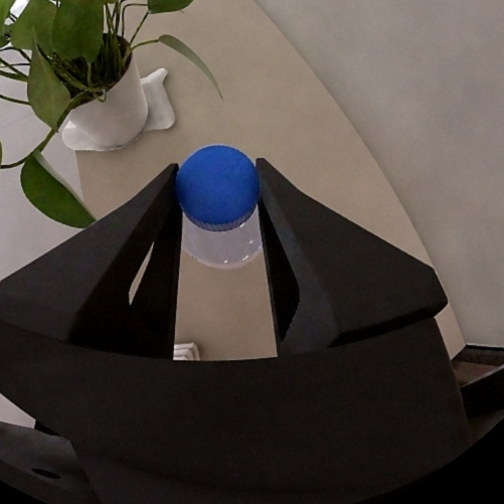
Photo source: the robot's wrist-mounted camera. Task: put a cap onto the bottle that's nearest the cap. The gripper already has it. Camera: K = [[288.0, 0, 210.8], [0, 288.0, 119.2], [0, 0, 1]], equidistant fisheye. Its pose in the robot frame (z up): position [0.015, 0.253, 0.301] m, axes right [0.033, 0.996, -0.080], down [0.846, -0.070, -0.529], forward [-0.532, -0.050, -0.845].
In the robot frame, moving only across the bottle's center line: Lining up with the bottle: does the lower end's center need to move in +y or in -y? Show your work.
Move right ≈ 0.3 mm, along [-0.13, 0.99, 0.00]
Move away from the camera ≈ 10.5 mm, along [-0.99, -0.13, 0.00]
y: 0.3 × 0.99 + 10.5 × -0.13 = -1.1 mm
Answer: -y
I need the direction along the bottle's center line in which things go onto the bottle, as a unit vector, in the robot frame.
[0.00, 0.00, -1.00]
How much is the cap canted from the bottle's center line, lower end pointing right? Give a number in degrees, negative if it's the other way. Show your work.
Lower end at (218, 193)
10 mm back along its center line: (217, 184)
If it were straight, that would be at (217, 184)
The difference has a component of 0.2 px right
At about 2.94 px/mm, that's 0.2 / 2.94 = 0.1 mm
Its back end leans asin(0.1 / 10) = 1° that way, so its lower end points left
Answer: -1
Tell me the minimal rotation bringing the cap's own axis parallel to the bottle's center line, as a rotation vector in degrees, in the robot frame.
[0, -1, 0]
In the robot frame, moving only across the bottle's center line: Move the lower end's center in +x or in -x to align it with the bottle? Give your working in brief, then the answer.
Move right ≈ 0.3 mm, along [-0.13, 0.99, 0.00]
Move away from the camera ≈ 10.5 mm, along [-0.99, -0.13, 0.00]
x: 0.3 × -0.13 + 10.5 × -0.99 = -10.4 mm
Answer: -x
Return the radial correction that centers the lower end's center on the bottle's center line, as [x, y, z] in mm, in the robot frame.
[-10.5, -1.0, 0.0]
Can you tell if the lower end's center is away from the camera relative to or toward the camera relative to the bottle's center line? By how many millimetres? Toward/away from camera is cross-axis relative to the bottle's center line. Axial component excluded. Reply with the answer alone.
Toward, 10.5 mm
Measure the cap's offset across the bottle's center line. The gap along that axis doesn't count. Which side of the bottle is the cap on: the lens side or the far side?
the lens side
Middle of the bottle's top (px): (215, 171)
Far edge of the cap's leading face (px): (212, 157)
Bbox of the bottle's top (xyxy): [184, 143, 247, 202]
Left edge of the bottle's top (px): (184, 177)
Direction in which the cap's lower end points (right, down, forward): [0.07, 0.52, 0.85]
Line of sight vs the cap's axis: 17°
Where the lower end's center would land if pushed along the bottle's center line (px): (219, 196)
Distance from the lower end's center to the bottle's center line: 10.5 mm
